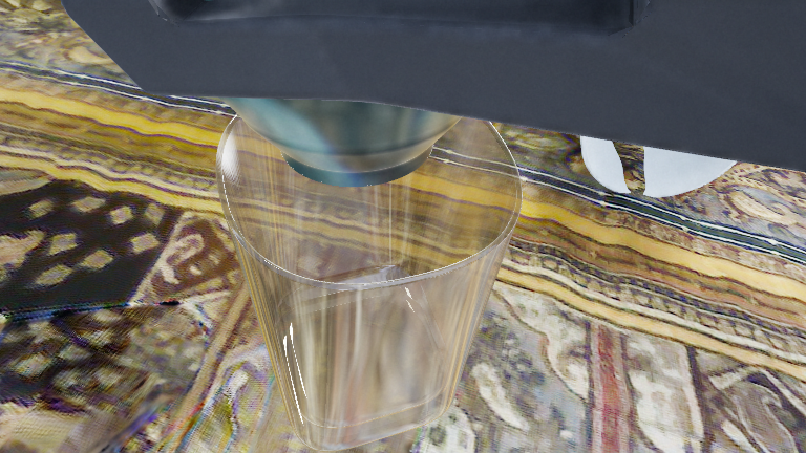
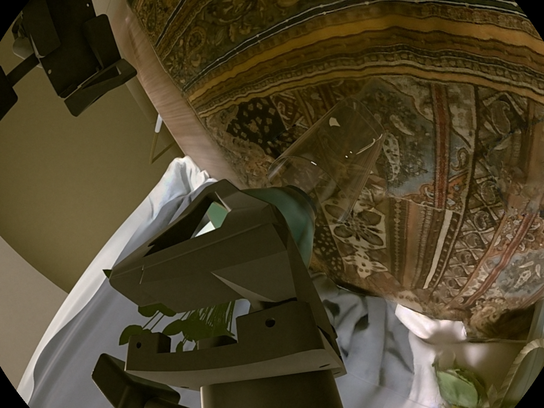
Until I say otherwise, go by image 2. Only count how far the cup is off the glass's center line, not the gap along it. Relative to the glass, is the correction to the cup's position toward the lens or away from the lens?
Toward the lens
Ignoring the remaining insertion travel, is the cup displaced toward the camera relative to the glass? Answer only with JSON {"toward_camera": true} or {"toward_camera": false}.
{"toward_camera": false}
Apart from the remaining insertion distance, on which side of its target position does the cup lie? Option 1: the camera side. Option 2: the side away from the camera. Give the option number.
2
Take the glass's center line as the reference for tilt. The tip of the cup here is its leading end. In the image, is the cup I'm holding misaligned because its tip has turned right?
Yes
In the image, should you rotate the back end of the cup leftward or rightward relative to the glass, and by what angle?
Rightward, 8.1°
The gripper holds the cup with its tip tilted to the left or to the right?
The tip is tilted to the right.
